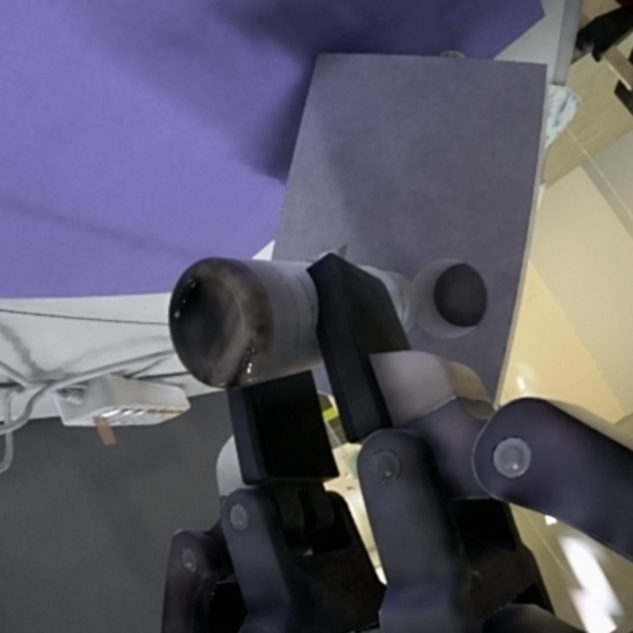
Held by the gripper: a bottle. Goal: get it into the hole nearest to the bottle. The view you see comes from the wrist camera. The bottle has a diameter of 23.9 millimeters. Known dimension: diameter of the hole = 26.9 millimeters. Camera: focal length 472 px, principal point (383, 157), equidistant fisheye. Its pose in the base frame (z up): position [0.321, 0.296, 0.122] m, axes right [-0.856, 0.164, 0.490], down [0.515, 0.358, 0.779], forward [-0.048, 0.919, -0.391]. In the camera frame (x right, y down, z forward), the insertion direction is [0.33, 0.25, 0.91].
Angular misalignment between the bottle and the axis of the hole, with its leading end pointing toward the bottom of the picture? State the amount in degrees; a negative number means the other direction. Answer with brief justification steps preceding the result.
Leading end at (389, 304)
50 mm back along its center line: (297, 316)
If it were straight, that would be at (314, 313)
The difference has a component of 3.5 px toward the bottom of the picture
At about 4.54 px/mm, that's 3.5 / 4.54 = 0.8 mm
Its tail end leans asin(0.8 / 50) = 1° that way, so its leading end points toward the top of the picture
Answer: -1
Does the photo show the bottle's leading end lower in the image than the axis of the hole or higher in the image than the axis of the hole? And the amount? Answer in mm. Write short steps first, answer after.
Leading end at (389, 304), hole at (447, 298)
Gap along the axis ≈ 15.3 mm
Pushed straight in, it lands at (403, 302)
Its miss has a component of 4.1 px toward the bottom of the picture
Scale that way ≈ 2.92 px/mm
Offset = 4.1 / 2.92 = 1.4 mm
Answer: lower, 1.4 mm
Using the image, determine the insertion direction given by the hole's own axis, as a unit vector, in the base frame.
[-0.20, 0.98, 0.00]
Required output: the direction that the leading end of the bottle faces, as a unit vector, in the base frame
[-0.28, 0.96, 0.03]
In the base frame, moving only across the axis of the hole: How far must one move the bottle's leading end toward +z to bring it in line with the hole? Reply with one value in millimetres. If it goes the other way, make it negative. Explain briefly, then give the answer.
Move to the right ≈ 15.4 mm, along [-0.84, -0.17, 0.52]
Move toward the bottom of the picture ≈ -1.4 mm, along [0.51, 0.10, 0.85]
z: 15.4 × 0.52 + -1.4 × 0.85 = 6.8 mm
Answer: 6.8
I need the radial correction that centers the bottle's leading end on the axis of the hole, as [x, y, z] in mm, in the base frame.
[-13.6, -2.8, 6.8]
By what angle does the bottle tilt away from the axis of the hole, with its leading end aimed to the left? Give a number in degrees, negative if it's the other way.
-5
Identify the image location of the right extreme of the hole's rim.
(487, 297)
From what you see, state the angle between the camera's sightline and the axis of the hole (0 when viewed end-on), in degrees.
12°
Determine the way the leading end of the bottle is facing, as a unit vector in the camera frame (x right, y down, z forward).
[0.41, 0.23, 0.88]
